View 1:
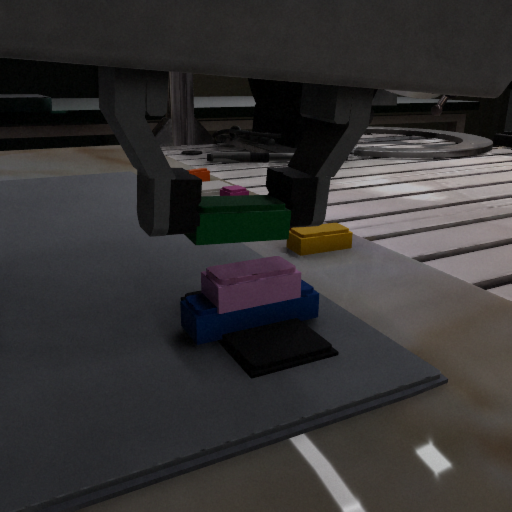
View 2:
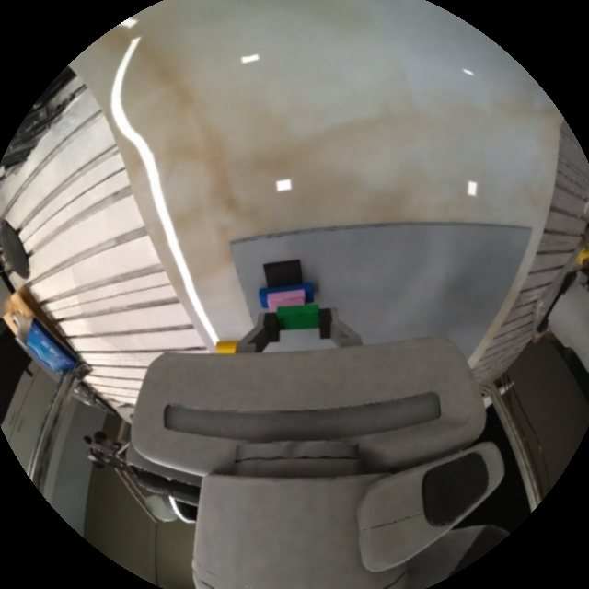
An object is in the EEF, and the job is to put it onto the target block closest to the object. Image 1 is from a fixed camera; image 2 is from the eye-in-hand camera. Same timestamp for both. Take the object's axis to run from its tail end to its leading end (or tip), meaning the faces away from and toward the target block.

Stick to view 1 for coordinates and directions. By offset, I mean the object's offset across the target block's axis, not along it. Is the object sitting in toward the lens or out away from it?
in
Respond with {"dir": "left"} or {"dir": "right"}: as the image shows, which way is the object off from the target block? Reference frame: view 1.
{"dir": "left"}
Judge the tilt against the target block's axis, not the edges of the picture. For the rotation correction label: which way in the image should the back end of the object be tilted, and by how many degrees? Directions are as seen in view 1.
Left, 4°
